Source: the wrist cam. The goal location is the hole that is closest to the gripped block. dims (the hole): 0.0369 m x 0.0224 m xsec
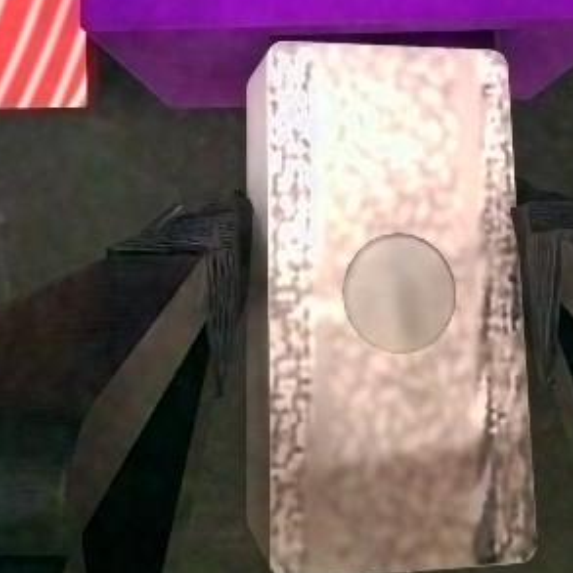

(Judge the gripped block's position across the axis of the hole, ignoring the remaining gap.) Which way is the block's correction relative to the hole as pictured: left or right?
Right
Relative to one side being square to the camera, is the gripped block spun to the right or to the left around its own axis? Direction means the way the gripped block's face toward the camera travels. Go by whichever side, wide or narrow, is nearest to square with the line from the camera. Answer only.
Right
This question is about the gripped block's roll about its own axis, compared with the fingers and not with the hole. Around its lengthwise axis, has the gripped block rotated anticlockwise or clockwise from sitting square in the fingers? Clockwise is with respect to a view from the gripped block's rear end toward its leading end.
Clockwise
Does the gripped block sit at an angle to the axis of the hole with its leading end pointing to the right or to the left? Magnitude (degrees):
Right, 1°
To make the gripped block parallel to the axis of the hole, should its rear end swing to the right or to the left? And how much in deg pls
Right, 1°
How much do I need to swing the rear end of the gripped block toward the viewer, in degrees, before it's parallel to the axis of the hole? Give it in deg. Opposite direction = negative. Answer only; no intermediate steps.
-1
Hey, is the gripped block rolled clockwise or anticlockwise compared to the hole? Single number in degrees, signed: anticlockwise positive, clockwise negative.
-13
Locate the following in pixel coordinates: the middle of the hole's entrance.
[390, 48]
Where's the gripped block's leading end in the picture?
[370, 61]
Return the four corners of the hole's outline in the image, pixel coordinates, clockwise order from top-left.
[269, 35], [523, 28], [496, 60], [277, 65]
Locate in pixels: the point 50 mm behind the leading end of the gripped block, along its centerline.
[378, 398]
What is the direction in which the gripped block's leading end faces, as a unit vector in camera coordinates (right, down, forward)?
[-0.01, -0.97, 0.22]
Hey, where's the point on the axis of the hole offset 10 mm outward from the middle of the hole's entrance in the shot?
[393, 111]
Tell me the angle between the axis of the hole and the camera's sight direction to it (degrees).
78°
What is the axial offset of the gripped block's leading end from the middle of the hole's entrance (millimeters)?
2 mm
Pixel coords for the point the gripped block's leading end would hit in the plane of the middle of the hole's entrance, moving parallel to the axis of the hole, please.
[370, 48]
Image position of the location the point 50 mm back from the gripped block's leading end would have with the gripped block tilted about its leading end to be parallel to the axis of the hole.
[383, 397]
